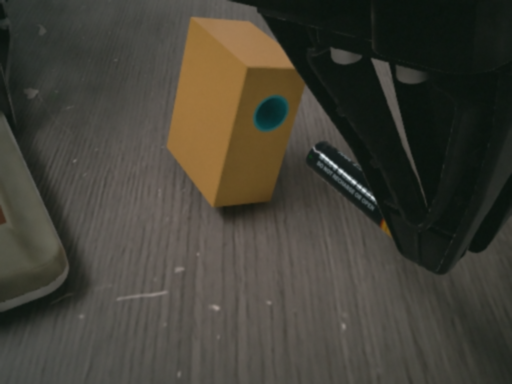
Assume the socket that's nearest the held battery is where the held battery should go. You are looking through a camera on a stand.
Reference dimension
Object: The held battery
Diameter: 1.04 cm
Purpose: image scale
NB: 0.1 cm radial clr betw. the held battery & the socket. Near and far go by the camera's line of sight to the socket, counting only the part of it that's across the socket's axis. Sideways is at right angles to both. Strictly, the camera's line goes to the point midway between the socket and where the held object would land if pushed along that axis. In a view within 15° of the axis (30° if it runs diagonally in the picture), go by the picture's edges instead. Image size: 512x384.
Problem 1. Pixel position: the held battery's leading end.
(316, 152)

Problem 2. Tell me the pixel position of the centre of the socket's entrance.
(271, 113)

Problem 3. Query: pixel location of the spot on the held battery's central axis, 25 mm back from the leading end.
(372, 199)

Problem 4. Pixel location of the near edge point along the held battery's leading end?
(310, 147)

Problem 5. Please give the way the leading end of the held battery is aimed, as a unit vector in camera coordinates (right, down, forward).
[-0.62, -0.58, 0.52]

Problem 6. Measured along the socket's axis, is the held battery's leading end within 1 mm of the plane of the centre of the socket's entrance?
no

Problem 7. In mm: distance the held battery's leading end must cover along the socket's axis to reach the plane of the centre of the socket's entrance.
27.5 mm

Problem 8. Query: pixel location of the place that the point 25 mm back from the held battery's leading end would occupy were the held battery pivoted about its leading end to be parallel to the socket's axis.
(363, 196)

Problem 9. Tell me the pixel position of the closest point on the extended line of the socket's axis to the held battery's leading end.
(314, 153)

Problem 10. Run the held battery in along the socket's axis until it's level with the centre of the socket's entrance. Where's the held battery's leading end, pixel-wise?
(273, 112)

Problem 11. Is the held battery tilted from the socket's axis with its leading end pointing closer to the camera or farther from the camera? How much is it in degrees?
closer, 12°

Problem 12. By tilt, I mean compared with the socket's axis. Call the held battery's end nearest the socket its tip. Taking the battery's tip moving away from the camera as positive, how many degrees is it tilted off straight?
-12°

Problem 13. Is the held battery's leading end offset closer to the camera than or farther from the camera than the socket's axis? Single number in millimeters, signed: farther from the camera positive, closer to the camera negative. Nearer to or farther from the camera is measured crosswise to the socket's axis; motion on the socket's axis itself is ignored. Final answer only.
0.4

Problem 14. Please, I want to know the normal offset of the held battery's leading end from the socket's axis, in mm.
0.8 mm
